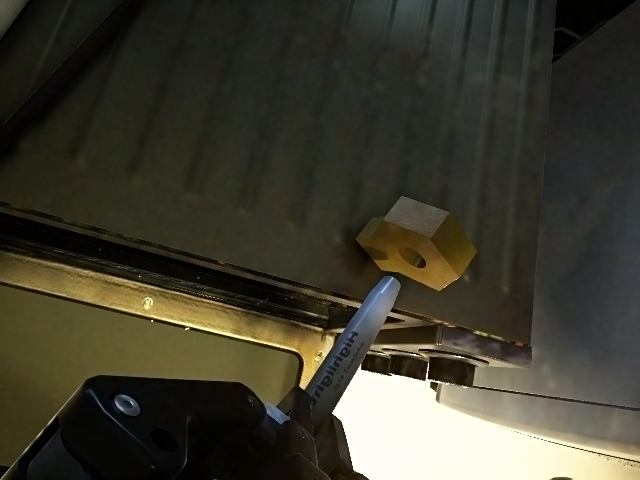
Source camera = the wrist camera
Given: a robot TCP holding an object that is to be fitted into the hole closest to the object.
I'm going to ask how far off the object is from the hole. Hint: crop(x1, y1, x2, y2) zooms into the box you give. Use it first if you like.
crop(330, 180, 480, 330)
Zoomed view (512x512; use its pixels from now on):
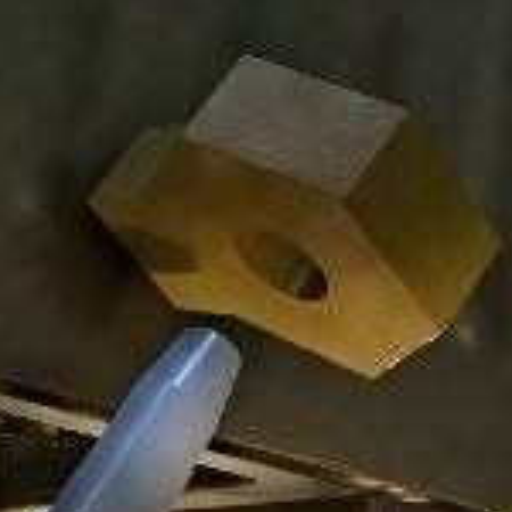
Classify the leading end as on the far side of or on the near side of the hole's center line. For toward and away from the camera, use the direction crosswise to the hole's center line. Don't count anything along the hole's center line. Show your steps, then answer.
Leading end at (212, 348), hole at (279, 263)
Gap along the axis ≈ 17.8 mm
Pushed straight in, it lands at (279, 257)
Its miss has a component of 5.4 px to the near side
Scale that way ≈ 3.03 px/mm
Offset = 5.4 / 3.03 = 1.8 mm
So: near side
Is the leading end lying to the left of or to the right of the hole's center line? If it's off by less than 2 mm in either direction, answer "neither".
neither
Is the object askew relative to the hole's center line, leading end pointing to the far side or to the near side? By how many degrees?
far side, 11 deg
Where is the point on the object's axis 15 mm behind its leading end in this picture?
(163, 427)
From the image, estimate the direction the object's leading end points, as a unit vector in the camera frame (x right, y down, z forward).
[0.53, -0.66, 0.53]
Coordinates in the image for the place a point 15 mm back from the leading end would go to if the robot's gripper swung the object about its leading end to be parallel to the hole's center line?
(152, 430)
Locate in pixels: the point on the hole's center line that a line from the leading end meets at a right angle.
(212, 355)
